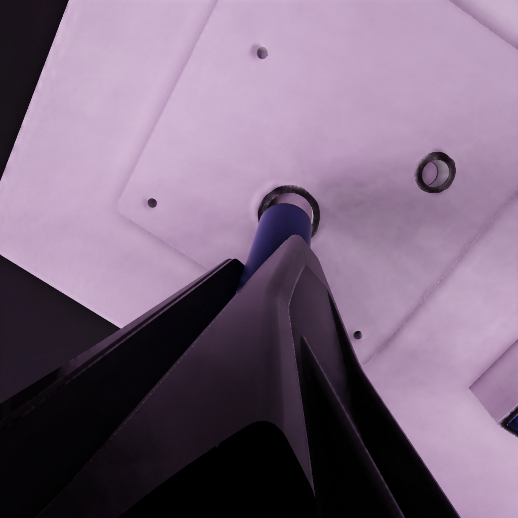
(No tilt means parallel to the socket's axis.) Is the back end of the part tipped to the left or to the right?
left
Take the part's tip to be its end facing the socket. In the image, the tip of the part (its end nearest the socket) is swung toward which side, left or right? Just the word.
right
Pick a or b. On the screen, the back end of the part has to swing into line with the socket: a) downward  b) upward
b
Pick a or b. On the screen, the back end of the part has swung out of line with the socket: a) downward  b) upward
a
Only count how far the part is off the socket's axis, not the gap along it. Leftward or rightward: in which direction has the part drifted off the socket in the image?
Leftward
